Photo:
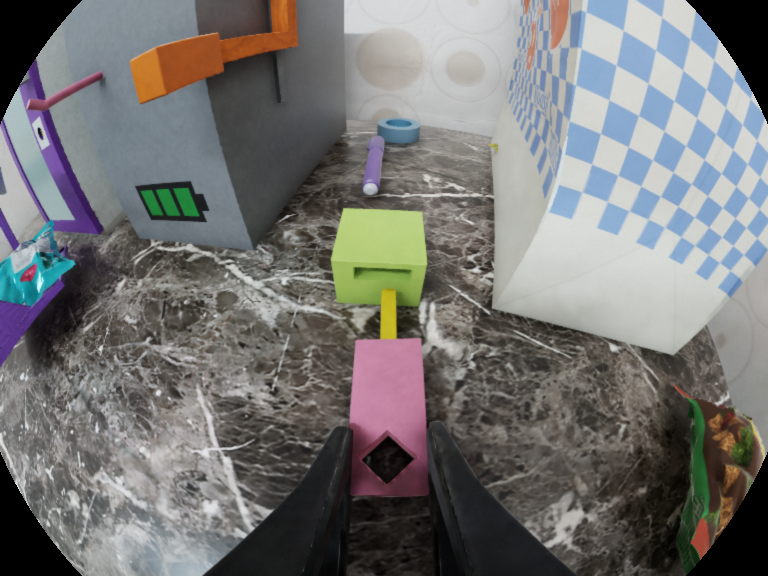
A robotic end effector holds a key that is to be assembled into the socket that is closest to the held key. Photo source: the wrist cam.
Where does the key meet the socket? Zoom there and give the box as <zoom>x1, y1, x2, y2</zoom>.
<zoom>260, 180, 570, 490</zoom>
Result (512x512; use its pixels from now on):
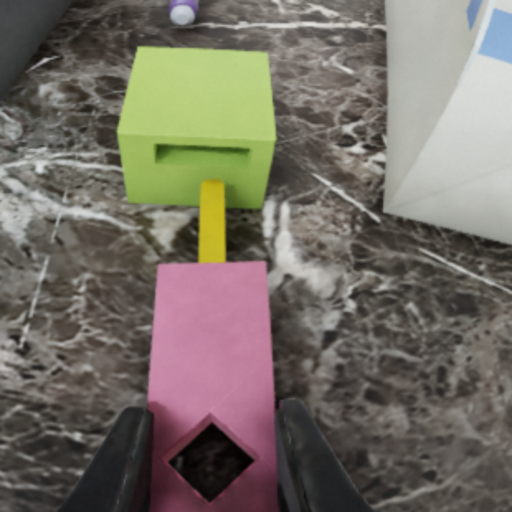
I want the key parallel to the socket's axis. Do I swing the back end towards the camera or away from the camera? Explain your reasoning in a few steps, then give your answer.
If it were straight, the key would be seen about 51° from end-on
It's seen about 47° from end-on
Its back end leans 51 - 47 = 4° towards the camera, so its leading end points away from the camera
Answer: Away
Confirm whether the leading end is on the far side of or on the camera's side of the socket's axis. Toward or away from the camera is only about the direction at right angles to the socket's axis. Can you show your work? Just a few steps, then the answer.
Leading end at [212, 183], socket at [202, 156]
Gap along the axis ≈ 3.5 mm
Pushed straight in, it lands at [213, 175]
Its miss has a component of 18.6 px away from the camera
Scale that way ≈ 2.19 px/mm
Offset = 18.6 / 2.19 = 8.5 mm
Answer: Far side
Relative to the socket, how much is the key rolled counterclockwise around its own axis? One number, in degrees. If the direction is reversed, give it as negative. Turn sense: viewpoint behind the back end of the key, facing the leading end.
+5
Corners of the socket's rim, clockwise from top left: [153, 143], [252, 148], [249, 168], [155, 163]
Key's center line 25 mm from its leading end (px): [212, 251]
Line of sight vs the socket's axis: 47 deg
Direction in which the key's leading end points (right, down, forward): [0.01, -0.73, 0.69]
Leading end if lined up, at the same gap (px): [202, 164]
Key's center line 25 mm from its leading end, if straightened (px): [210, 254]
